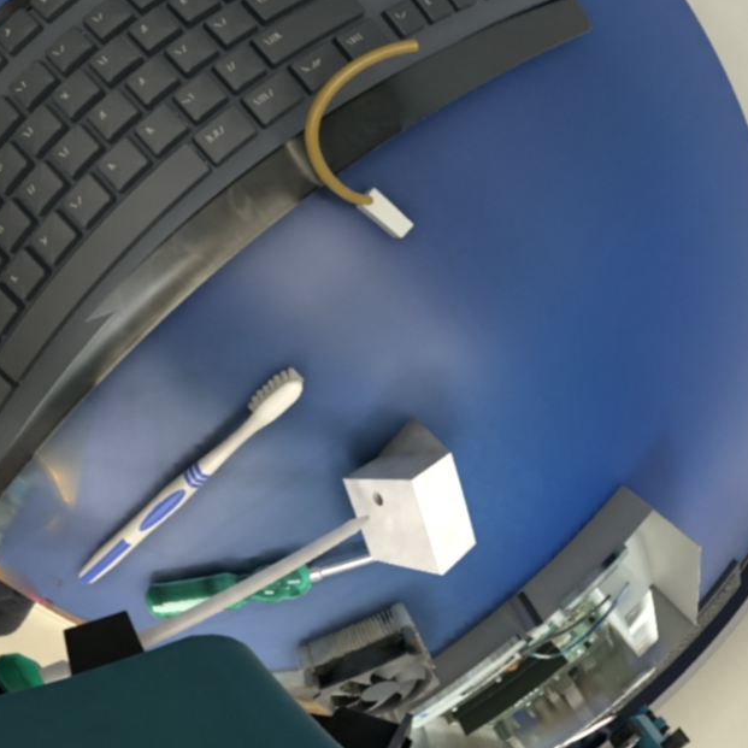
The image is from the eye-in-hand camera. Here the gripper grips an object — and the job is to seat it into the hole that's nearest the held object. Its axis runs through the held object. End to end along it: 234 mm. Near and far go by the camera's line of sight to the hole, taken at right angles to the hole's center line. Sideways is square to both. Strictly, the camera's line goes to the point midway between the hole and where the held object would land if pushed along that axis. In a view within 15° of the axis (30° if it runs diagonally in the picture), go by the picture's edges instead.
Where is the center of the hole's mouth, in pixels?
(377, 498)

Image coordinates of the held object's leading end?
(368, 516)

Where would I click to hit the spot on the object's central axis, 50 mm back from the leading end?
(285, 566)

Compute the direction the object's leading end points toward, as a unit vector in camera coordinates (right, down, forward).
[0.74, -0.24, 0.63]

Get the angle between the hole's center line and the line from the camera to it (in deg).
55°

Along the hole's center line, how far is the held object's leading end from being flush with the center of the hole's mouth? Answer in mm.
3.1 mm

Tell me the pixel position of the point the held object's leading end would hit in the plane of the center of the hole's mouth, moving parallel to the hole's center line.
(373, 513)

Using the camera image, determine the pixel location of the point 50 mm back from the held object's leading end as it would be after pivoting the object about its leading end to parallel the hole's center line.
(282, 571)

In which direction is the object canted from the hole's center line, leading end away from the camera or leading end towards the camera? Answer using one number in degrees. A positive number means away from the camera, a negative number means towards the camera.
7

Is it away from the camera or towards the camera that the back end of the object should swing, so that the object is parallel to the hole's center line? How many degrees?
Away, 7°

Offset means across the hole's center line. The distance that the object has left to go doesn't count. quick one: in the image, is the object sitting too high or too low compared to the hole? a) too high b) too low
b

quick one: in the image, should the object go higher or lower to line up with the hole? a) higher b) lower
a

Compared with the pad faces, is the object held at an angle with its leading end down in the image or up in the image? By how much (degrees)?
Up, 1°

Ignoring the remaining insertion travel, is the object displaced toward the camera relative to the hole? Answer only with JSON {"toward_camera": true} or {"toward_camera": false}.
{"toward_camera": false}

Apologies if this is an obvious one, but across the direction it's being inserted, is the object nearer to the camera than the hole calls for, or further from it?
further

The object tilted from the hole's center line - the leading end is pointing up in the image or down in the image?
Down

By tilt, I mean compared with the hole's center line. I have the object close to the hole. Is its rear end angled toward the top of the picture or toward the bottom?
Top
